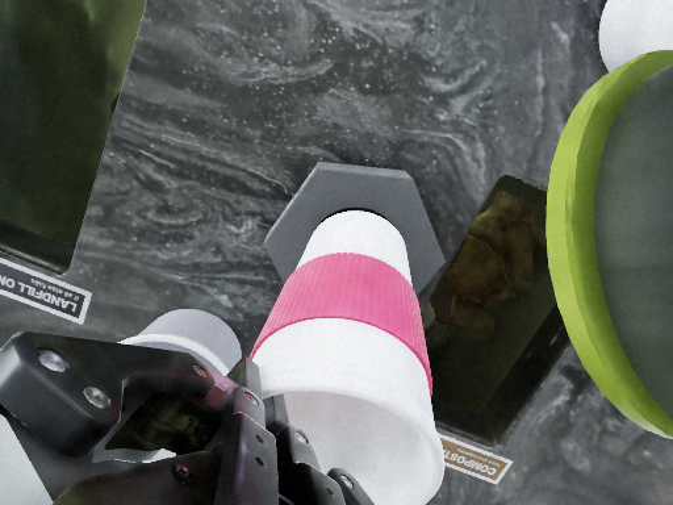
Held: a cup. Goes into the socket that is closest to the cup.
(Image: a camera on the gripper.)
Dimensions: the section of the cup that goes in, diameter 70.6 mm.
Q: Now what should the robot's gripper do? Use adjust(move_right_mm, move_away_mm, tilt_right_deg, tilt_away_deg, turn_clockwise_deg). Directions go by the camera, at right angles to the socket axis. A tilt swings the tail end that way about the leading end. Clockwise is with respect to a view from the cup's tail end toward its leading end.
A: adjust(-1.4, 9.2, 8, -12, 0)
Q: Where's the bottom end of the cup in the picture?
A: (357, 253)
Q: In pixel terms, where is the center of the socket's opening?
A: (355, 253)
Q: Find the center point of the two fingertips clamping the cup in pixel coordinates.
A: (247, 389)
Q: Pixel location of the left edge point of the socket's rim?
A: (308, 259)
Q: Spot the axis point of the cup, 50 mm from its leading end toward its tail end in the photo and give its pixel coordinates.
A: (350, 296)
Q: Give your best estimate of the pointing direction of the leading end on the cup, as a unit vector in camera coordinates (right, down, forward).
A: [0.11, -0.52, 0.85]
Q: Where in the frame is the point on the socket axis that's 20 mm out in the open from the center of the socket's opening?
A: (356, 262)
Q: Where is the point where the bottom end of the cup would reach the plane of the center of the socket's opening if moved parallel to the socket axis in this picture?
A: (355, 241)
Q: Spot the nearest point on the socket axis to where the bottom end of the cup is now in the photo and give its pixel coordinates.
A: (356, 266)
